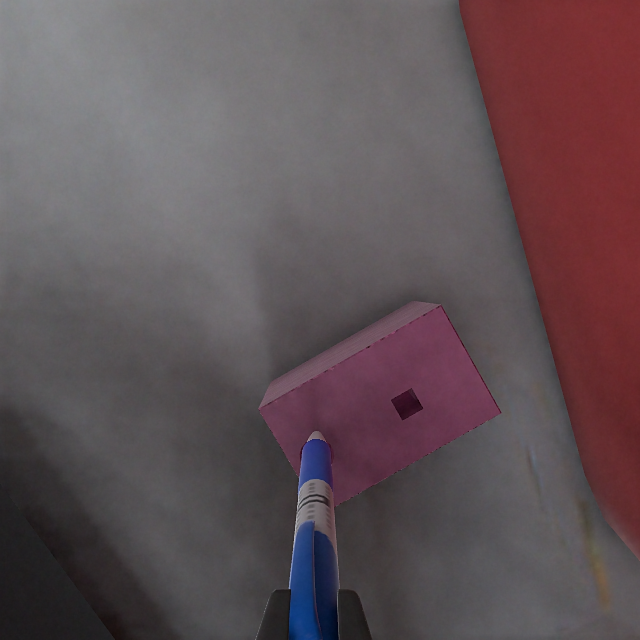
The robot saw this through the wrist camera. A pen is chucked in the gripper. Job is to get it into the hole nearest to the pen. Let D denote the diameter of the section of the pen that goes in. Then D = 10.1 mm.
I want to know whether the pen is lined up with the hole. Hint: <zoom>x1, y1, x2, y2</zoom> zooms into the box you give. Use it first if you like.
<zoom>260, 330, 410, 480</zoom>
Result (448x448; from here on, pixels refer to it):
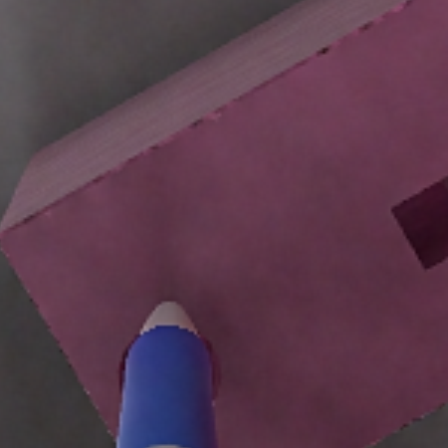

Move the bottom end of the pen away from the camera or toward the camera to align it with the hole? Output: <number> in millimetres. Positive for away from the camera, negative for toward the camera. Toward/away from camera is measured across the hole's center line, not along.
+8.7

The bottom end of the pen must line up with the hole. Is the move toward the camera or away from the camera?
away

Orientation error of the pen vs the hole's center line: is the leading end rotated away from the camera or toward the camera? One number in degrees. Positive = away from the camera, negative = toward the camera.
0

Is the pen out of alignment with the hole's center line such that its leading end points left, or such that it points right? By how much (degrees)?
0°
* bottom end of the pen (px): [169, 317]
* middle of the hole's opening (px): [170, 374]
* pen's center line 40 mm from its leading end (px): [167, 419]
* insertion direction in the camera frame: [-0.01, -0.06, 1.00]
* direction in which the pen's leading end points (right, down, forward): [0.00, -0.06, 1.00]
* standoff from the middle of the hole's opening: 3.0 mm
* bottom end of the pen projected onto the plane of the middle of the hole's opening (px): [169, 310]
